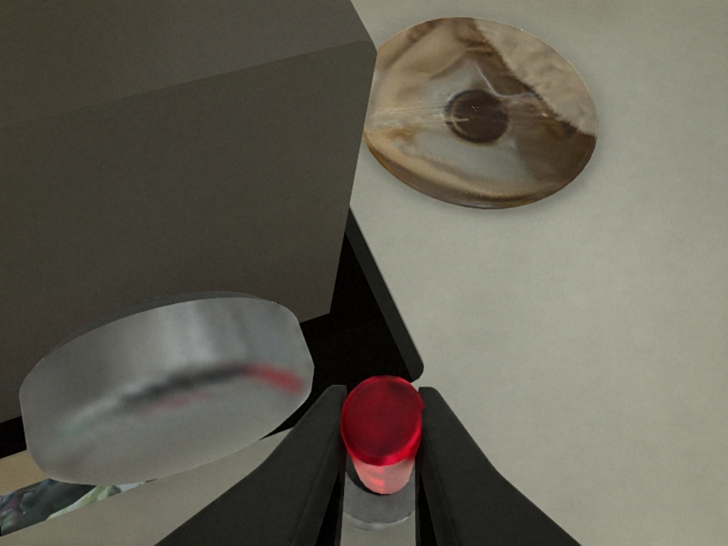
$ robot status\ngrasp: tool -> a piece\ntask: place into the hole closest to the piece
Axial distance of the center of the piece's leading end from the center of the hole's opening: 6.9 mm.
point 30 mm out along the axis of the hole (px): (389, 434)
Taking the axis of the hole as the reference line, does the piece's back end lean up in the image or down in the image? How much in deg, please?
down, 3.1 degrees
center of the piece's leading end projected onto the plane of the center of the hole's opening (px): (381, 472)
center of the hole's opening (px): (378, 460)
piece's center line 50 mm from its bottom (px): (370, 432)
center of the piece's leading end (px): (383, 467)
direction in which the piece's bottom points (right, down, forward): [0.07, 0.41, 0.91]
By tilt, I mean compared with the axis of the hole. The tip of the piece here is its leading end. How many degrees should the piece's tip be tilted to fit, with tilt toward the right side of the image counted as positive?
-7.7°
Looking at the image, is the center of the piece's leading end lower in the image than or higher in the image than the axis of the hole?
lower
